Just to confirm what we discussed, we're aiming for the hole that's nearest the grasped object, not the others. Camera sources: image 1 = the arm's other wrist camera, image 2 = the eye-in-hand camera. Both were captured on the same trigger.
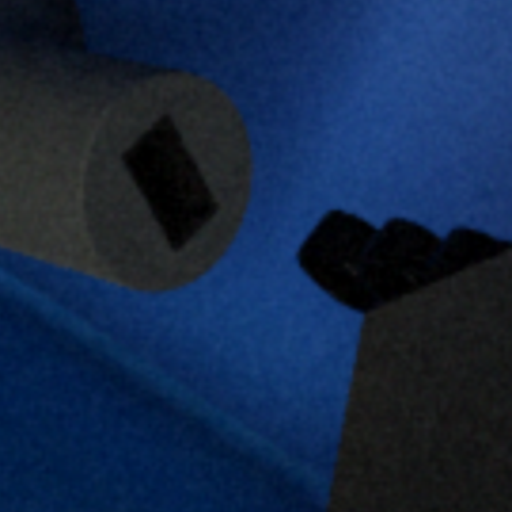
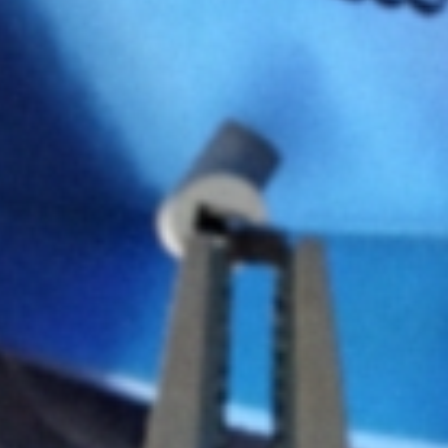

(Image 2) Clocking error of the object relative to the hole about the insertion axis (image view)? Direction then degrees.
CCW 9 deg
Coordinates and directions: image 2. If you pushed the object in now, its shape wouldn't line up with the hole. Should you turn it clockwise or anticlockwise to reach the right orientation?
Turn it clockwise.
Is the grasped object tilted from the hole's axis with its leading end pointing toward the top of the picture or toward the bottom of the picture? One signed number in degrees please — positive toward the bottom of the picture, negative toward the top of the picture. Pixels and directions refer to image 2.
0
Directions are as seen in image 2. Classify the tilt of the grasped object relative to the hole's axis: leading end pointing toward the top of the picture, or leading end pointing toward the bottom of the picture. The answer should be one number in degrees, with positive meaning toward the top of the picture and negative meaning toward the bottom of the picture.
0
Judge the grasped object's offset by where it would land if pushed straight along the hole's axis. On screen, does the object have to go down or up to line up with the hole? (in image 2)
Up
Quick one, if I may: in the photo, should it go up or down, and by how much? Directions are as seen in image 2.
Up, 1.8 mm
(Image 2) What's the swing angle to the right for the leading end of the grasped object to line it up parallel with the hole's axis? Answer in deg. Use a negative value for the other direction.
-10
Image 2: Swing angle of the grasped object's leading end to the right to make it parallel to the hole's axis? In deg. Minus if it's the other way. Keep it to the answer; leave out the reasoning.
-10
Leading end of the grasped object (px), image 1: [321, 257]
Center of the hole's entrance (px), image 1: [171, 183]
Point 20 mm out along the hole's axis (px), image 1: [307, 219]
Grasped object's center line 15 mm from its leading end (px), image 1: [421, 274]
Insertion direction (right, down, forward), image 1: [-0.74, -0.22, 0.63]
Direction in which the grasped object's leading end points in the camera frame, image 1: [-0.65, -0.13, 0.75]
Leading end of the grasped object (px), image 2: [254, 233]
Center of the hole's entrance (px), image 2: [220, 223]
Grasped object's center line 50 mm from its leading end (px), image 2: [255, 242]
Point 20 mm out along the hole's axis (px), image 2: [234, 224]
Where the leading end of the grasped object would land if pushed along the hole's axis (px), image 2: [238, 231]
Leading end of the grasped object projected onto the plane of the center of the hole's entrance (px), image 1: [184, 219]
